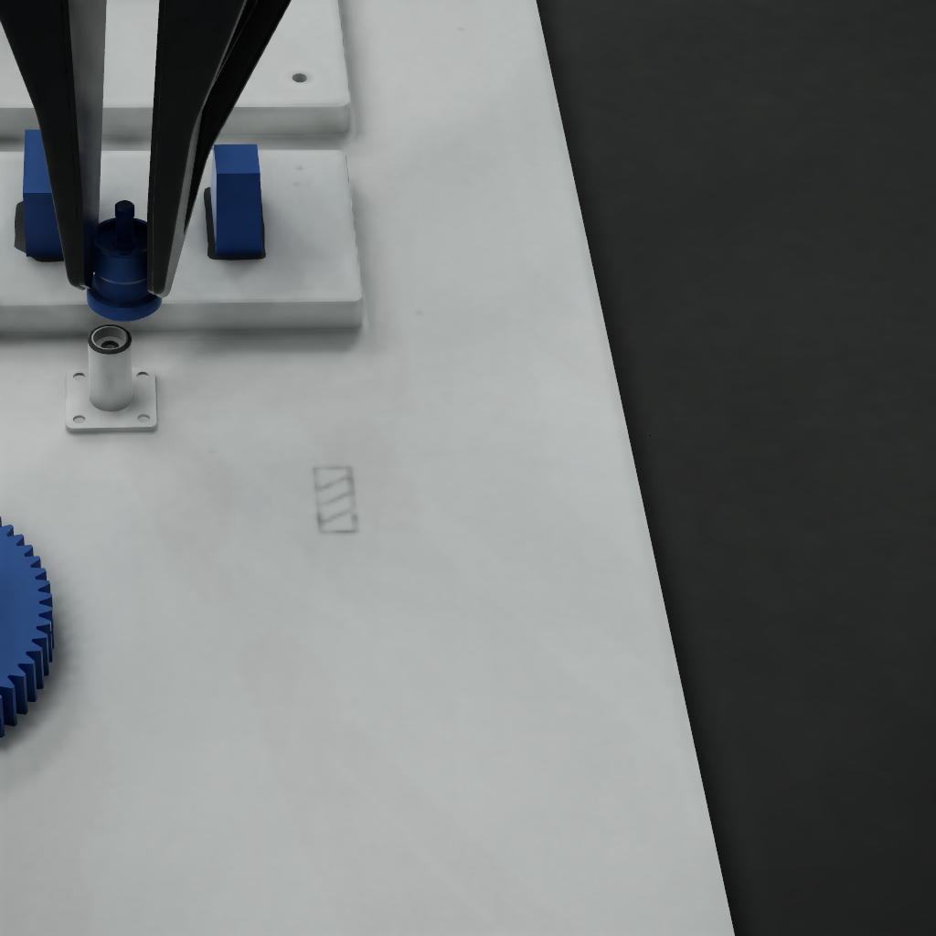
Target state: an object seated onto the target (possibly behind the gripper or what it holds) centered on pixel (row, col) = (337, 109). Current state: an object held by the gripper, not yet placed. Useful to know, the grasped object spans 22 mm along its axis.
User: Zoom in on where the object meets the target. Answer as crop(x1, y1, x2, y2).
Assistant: crop(20, 160, 230, 370)
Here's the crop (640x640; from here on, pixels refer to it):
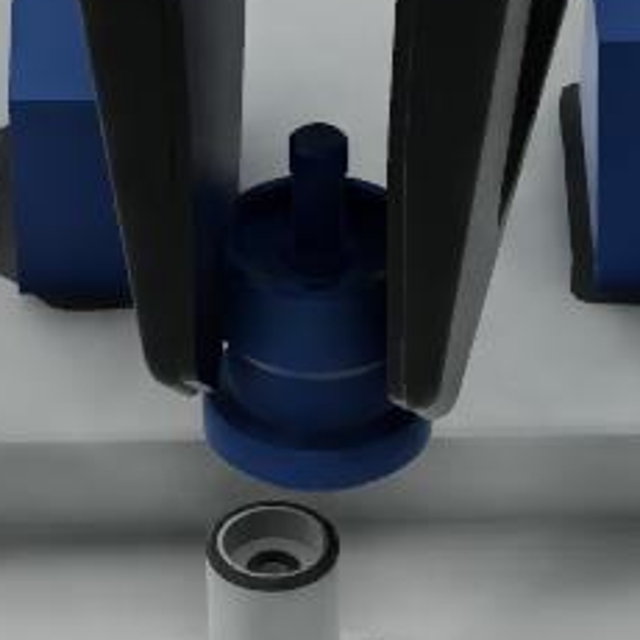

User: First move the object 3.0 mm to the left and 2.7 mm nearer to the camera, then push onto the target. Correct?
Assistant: No. Swing the object's upper end 3° nearer to the camera, pivoting on its leading end. Then make that move, and guide it straight on.
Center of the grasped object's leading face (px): [317, 427]
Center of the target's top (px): [272, 541]
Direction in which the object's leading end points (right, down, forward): [-0.08, 0.76, 0.64]
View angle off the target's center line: 49°

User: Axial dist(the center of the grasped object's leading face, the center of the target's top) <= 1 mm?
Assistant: No
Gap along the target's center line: 7.0 mm
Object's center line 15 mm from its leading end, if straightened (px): [313, 240]
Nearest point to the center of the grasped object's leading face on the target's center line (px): [270, 456]
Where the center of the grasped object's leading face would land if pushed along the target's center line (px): [319, 512]
